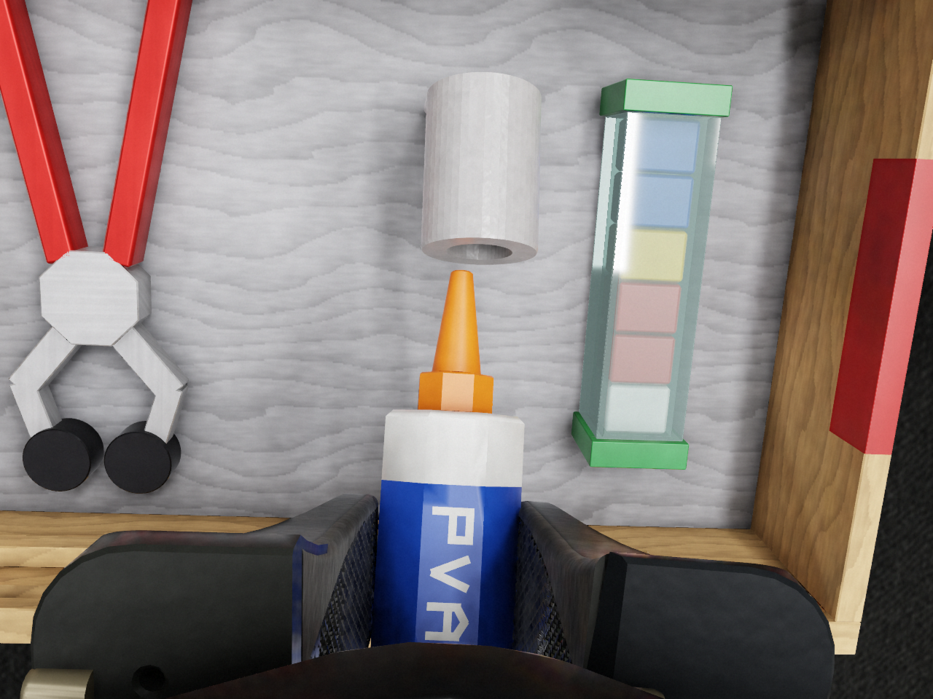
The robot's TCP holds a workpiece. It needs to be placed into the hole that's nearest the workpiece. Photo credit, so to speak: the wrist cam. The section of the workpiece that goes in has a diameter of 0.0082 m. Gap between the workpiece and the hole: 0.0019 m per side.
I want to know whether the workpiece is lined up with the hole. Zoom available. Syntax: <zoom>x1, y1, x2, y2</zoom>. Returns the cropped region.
<zoom>330, 140, 600, 410</zoom>
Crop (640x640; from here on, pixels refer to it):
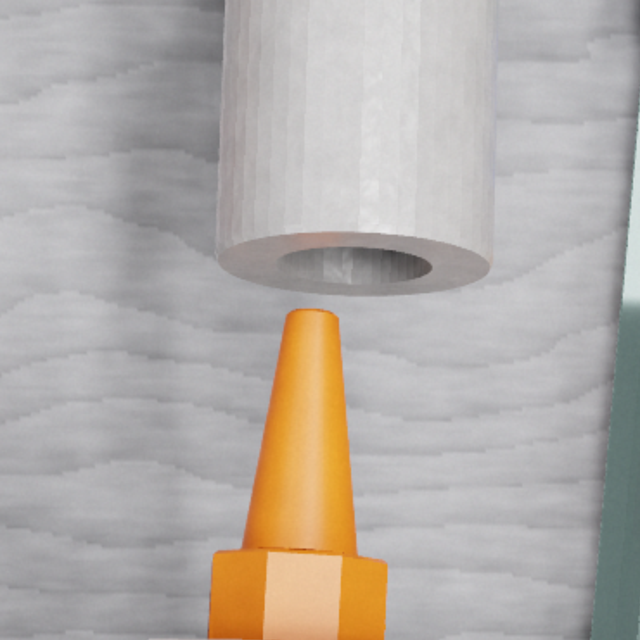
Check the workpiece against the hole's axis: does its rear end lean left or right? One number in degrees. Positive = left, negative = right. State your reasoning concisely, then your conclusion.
Leading end at [312, 313]
20 mm back along its center line: [298, 571]
If it were straight, that would be at [303, 571]
The difference has a component of 5.6 px left
At about 13.22 px/mm, that's 5.6 / 13.22 = 0.4 mm
Its rear end leans asin(0.4 / 20) = 1° that way, so its leading end points right
Answer: 1
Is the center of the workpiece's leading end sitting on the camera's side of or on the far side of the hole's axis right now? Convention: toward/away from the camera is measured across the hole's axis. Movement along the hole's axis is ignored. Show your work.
Leading end at [312, 313], hole at [353, 266]
Gap along the axis ≈ 3.4 mm
Pushed straight in, it lands at [314, 269]
Its miss has a component of 4.6 px away from the camera
Scale that way ≈ 3.06 px/mm
Offset = 4.6 / 3.06 = 1.5 mm
Answer: Far side
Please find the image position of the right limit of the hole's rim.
[432, 268]
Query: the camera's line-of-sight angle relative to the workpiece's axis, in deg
77°
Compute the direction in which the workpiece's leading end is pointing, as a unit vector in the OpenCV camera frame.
[0.05, -0.99, 0.13]
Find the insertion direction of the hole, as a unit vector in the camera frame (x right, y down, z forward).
[0.03, -0.99, 0.12]
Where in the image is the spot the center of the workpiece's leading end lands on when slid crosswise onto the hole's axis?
[352, 310]
